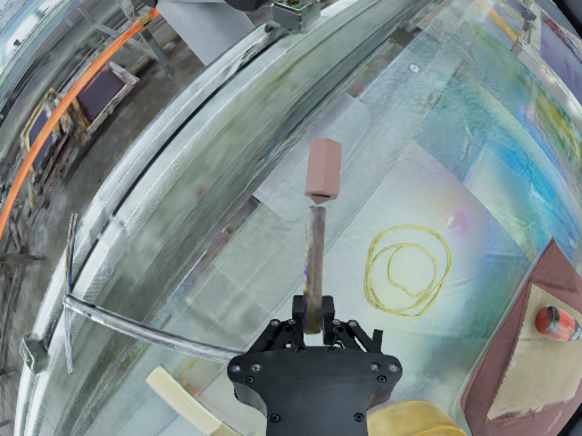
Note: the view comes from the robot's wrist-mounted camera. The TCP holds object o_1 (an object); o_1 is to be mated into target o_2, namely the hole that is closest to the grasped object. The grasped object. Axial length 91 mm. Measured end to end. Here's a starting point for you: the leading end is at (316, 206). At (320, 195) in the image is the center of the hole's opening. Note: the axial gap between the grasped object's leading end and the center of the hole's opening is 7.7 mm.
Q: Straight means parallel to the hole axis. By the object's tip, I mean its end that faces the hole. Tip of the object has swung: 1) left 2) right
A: 1
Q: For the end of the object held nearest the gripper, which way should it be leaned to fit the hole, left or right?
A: left
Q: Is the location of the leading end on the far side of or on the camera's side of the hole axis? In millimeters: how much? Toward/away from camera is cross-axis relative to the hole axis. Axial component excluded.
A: Unclear from this view: somewhere between 8.0 mm to the camera's side and 6.0 mm to the far side. A closer look or another angle would help.
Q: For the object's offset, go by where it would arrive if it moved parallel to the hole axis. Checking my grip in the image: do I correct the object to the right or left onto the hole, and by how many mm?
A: Right, 2.2 mm
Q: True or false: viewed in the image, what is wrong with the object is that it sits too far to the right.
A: False
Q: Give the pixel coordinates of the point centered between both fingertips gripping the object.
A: (312, 305)
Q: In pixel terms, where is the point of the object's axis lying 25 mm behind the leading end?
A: (315, 242)
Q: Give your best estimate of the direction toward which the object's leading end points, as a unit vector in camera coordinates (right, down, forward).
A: [0.04, -0.99, 0.13]
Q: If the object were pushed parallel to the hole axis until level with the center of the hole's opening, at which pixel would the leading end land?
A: (317, 196)
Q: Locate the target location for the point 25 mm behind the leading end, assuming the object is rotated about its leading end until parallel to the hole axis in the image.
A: (313, 242)
